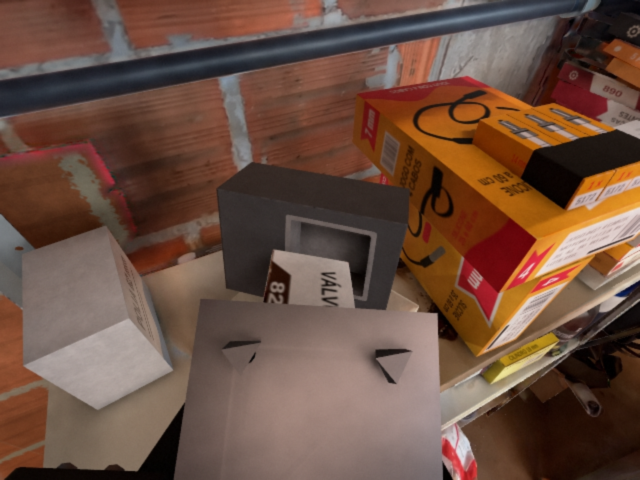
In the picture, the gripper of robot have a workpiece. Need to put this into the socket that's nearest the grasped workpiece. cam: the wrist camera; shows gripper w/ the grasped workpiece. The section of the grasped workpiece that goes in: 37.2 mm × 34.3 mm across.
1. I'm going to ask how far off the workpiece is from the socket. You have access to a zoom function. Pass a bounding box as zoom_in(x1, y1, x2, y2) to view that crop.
zoom_in(240, 200, 400, 360)
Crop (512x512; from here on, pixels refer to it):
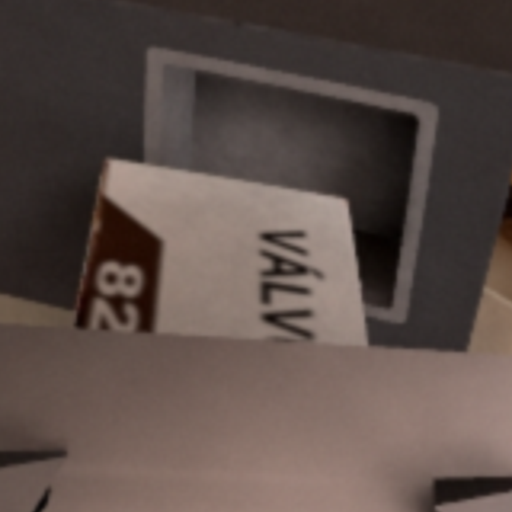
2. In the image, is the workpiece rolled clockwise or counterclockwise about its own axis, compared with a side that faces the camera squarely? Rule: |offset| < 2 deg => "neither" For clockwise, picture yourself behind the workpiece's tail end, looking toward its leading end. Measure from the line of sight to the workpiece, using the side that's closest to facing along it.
Clockwise
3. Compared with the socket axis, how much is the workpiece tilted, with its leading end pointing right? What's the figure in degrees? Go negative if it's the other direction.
-14
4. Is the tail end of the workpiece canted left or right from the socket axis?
Right
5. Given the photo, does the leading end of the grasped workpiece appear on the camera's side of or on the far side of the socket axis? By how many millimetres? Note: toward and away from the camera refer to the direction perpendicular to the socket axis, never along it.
Far side, 6.3 mm
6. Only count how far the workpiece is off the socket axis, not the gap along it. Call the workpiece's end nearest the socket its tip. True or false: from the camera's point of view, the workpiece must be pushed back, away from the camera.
False
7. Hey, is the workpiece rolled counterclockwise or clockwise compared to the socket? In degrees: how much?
Clockwise, 7 deg
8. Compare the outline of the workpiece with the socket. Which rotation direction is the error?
Clockwise
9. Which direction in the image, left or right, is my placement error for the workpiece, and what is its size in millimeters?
Left, 5.4 mm
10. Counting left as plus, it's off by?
5.4 mm
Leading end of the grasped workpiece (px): (212, 267)
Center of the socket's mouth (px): (281, 191)
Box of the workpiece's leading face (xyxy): [78, 154, 358, 365]
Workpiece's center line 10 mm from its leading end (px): (210, 311)
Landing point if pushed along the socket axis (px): (239, 207)
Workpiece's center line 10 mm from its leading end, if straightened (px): (193, 310)
